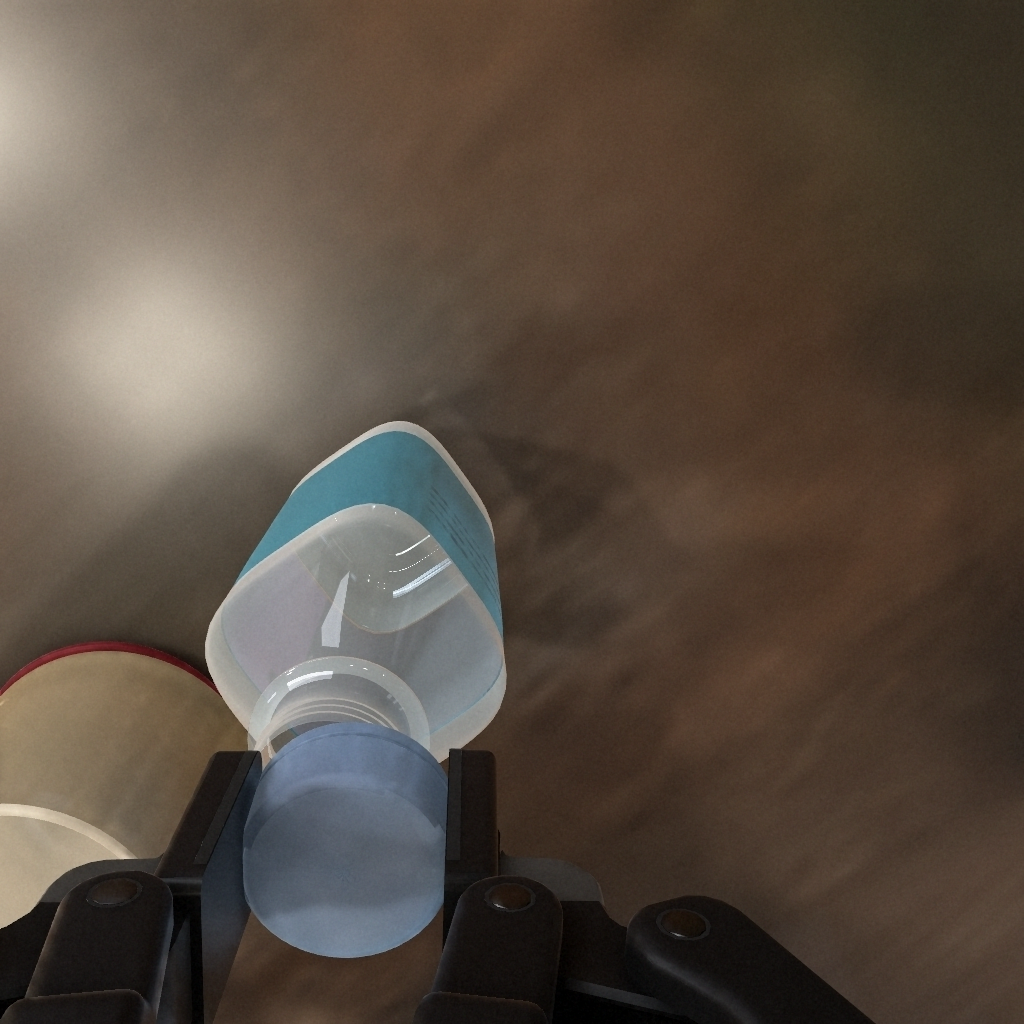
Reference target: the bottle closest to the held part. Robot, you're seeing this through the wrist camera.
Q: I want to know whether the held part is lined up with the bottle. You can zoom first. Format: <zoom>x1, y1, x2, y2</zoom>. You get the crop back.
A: <zoom>130, 540, 590, 1000</zoom>
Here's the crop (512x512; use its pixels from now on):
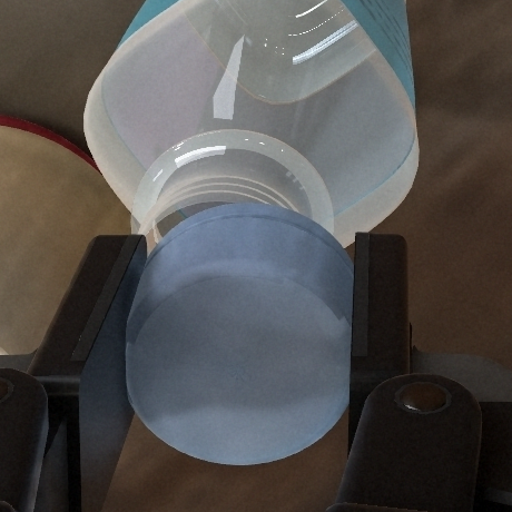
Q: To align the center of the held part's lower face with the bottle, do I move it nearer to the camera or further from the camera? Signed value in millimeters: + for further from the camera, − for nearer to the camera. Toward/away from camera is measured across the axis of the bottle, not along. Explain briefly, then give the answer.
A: Leading end at [250, 300], bottle at [220, 277]
Gap along the axis ≈ 9.5 mm
Pushed straight on, it lands at [257, 265]
Its miss has a component of 18.3 px nearer to the camera
Scale that way ≈ 6.09 px/mm
Offset = 18.3 / 6.09 = 3.0 mm
Final answer: +3.0
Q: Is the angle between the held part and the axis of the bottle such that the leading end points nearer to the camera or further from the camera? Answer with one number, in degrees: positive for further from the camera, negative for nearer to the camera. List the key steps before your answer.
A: Leading end at [250, 300]
10 mm back along its center line: [243, 343]
If it were straight, that would be at [242, 342]
The difference has a component of 0.8 px further from the camera
At about 6.72 px/mm, that's 0.8 / 6.72 = 0.1 mm
Its tail end leans asin(0.1 / 10) = 1° that way, so its leading end points nearer to the camera
Final answer: -1
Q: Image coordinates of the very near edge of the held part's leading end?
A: [272, 202]
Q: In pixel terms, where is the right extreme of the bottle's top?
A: [310, 294]
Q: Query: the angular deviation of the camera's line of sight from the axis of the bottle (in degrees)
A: 31 deg
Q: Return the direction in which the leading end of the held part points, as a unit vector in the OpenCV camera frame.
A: [-0.05, -0.29, 0.96]
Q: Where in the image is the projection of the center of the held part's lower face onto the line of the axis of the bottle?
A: [211, 313]
